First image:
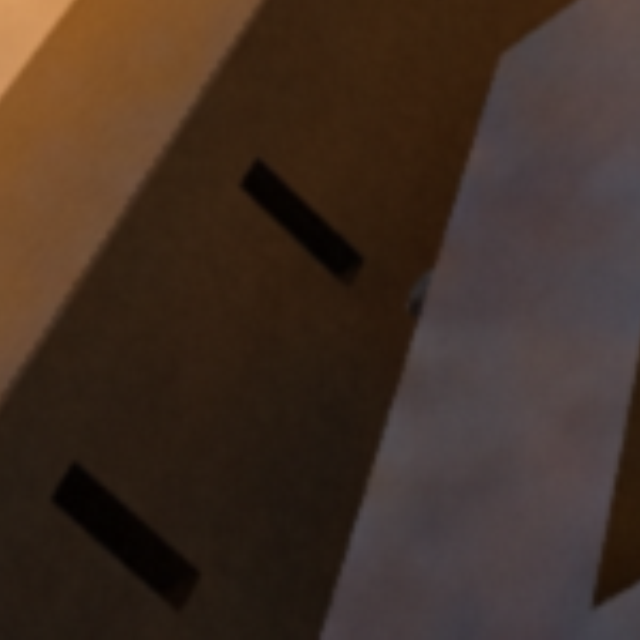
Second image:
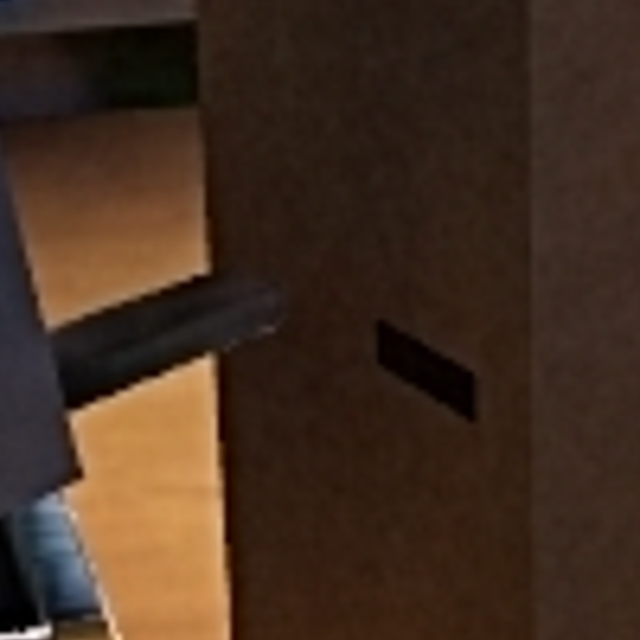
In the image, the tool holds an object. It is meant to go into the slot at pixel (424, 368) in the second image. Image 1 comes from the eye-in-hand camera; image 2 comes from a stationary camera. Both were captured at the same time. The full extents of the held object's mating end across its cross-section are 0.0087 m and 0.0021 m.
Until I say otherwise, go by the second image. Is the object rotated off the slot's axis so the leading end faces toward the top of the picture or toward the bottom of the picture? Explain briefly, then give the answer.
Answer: Leading end at [267, 289]
10 mm back along its center line: [102, 352]
If it were straight, that would be at [98, 333]
The difference has a component of 18.8 px toward the bottom of the picture
At about 19.62 px/mm, that's 18.8 / 19.62 = 1.0 mm
Its rear end leans asin(1.0 / 10) = 6° that way, so its leading end points toward the top of the picture
Answer: up
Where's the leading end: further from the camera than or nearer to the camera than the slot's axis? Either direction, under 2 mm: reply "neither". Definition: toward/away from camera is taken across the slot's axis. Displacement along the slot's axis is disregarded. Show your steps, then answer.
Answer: The second image: leading end at [267, 289], slot at [424, 368]
The first image: leading end at [436, 325], slot at [303, 223]
Let g be the gap along the axis, d the offset away from the second image's camera, and s the offset downward in the second image
s ≈ -6.1 mm
In the second image it looks 6.8 mm out along the axis: 0.87 g + 0.49 d + 0.01 s = 6.8
In the first image it looks 9.2 mm across the axis (down is positive): 0.68 d - 0.74 s = 9.2
Solving: g = 4.0 mm, d = 6.9 mm
Answer: further
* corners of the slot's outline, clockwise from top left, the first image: [257, 156], [365, 259], [349, 290], [239, 186]
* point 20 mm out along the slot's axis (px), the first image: [526, 83]
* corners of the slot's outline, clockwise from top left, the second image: [374, 315], [476, 374], [476, 424], [376, 363]
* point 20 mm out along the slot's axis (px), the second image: [74, 468]
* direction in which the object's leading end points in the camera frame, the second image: [0.80, -0.29, 0.53]
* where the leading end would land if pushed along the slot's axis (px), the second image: [331, 273]
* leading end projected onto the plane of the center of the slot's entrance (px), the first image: [393, 349]
